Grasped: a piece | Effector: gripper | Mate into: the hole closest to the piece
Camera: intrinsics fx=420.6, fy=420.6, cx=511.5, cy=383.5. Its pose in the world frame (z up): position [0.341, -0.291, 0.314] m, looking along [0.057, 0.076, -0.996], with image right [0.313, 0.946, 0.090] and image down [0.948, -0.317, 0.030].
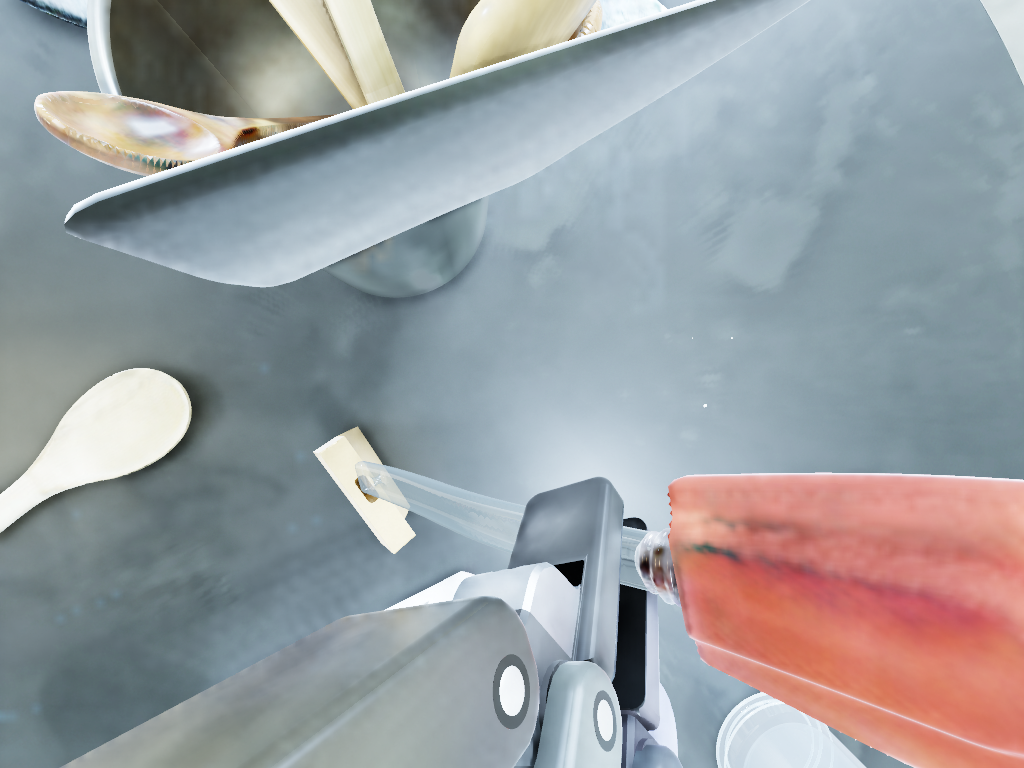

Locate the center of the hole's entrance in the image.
[367, 488]

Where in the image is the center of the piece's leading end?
[362, 476]

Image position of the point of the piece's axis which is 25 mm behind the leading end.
[380, 480]

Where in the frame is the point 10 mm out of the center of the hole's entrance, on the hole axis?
[371, 490]

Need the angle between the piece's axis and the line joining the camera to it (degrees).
20

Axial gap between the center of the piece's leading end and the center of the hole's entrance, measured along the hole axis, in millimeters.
Unclear when looking along the axis: about 8 to 35 mm. A side view would help.

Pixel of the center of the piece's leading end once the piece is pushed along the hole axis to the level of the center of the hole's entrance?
[354, 473]

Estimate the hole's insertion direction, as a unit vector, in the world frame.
[0.00, -0.45, -0.89]

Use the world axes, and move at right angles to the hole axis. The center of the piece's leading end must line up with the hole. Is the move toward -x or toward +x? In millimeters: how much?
11 mm +x

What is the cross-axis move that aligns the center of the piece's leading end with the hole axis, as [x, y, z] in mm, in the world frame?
[10.7, 3.0, -1.5]

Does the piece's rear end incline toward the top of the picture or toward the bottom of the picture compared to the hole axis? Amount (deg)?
1° down

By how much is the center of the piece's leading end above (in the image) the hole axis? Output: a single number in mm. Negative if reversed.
9

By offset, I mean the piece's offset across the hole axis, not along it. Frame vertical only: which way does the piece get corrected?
Toward the bottom

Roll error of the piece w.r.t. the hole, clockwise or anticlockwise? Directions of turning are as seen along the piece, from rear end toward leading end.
clockwise

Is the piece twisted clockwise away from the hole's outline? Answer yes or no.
Yes

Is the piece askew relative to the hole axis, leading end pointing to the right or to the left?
left

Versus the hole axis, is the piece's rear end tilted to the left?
no
